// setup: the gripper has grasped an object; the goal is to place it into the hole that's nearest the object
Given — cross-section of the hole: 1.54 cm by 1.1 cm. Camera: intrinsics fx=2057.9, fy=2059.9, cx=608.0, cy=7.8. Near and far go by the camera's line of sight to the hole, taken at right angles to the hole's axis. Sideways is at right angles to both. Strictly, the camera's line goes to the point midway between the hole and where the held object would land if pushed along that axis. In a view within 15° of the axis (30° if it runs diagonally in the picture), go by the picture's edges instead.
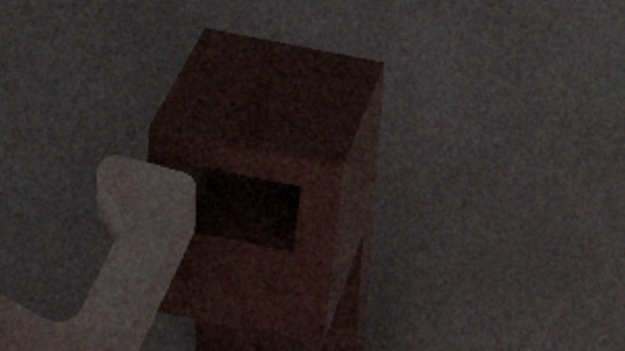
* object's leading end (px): (153, 184)
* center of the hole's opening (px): (241, 208)
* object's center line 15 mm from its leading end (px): (109, 273)
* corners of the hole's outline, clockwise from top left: (188, 164), (300, 186), (293, 251), (183, 230)
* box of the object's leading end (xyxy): [107, 151, 199, 217]
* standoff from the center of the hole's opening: 9.1 mm
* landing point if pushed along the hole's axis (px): (173, 146)

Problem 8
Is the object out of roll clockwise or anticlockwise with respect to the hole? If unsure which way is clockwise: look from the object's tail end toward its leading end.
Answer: clockwise

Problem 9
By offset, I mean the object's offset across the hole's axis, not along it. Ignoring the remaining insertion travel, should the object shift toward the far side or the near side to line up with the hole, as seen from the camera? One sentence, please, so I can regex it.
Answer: It should shift toward the far side.

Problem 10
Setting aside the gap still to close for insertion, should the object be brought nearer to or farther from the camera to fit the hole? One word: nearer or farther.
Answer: farther

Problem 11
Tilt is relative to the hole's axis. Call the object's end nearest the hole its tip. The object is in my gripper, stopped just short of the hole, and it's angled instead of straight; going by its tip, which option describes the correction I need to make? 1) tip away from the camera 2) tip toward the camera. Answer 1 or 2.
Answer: 1

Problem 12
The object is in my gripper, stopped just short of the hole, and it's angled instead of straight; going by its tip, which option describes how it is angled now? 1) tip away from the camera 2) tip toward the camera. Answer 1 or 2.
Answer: 2
